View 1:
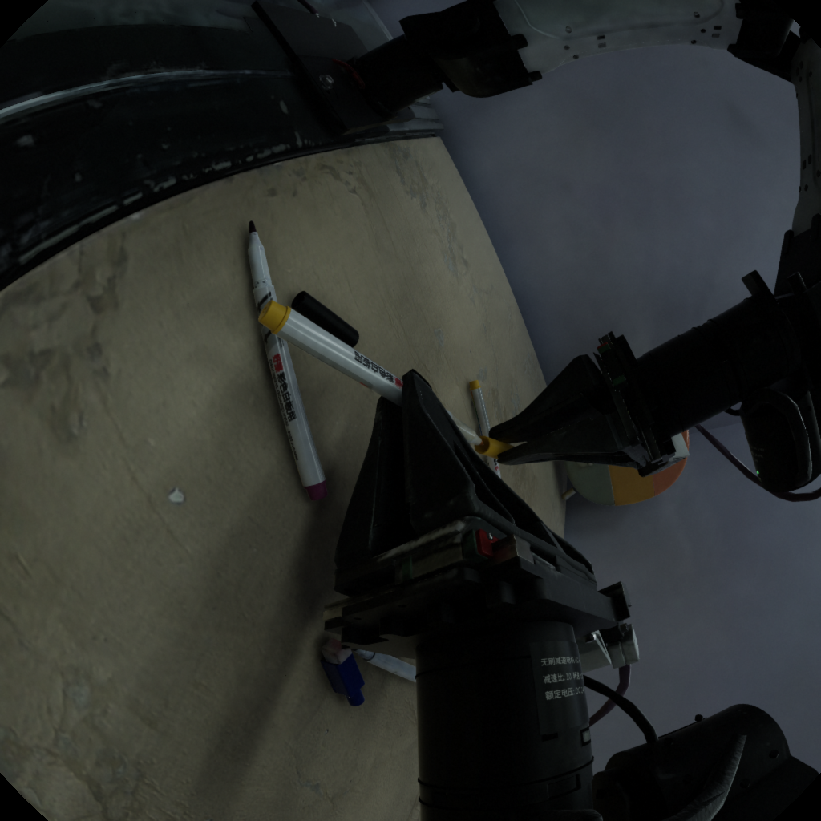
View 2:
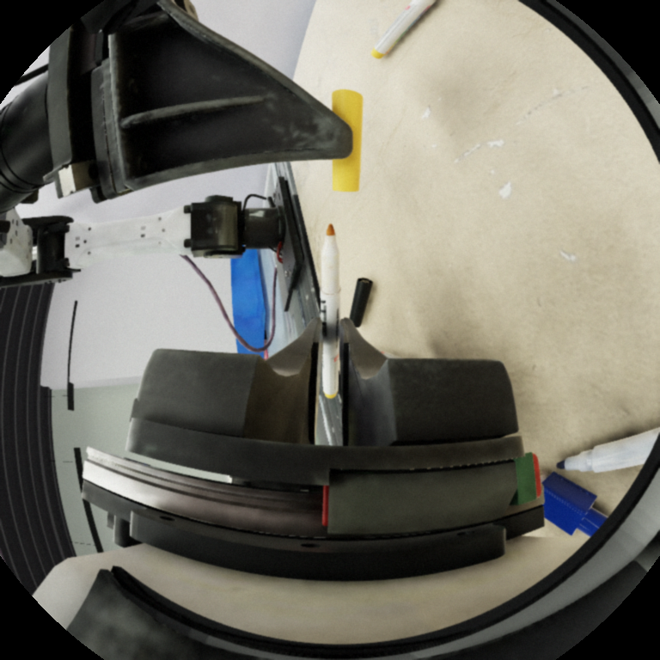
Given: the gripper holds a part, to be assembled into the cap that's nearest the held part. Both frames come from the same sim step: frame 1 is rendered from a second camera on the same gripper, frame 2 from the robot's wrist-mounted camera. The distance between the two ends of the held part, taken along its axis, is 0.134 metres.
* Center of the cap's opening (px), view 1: [482, 444]
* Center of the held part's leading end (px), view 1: [482, 444]
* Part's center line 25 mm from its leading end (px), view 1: [456, 427]
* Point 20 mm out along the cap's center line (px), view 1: [464, 438]
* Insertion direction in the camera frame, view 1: [0.63, 0.23, 0.74]
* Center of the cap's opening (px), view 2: [345, 190]
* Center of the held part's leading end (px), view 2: [330, 223]
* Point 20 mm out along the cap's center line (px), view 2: [345, 235]
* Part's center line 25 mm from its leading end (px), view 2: [330, 273]
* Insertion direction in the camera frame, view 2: [0.00, -0.81, -0.58]
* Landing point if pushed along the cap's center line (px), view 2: [330, 191]
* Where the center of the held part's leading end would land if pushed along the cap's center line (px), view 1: [493, 448]
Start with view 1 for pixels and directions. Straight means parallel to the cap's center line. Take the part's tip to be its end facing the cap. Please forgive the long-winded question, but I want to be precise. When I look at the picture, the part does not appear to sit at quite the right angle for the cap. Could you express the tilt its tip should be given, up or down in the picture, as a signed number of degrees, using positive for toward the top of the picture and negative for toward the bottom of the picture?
+8.5°
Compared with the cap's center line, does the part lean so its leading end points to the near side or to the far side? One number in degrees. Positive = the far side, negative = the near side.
-8.4
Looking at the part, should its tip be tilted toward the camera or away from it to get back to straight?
away
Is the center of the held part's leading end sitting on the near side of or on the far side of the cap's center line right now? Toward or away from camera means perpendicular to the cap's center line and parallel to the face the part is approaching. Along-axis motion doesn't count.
Near side
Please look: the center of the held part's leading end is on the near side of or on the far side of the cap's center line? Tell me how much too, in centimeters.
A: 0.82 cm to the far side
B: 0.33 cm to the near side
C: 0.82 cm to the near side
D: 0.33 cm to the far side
C
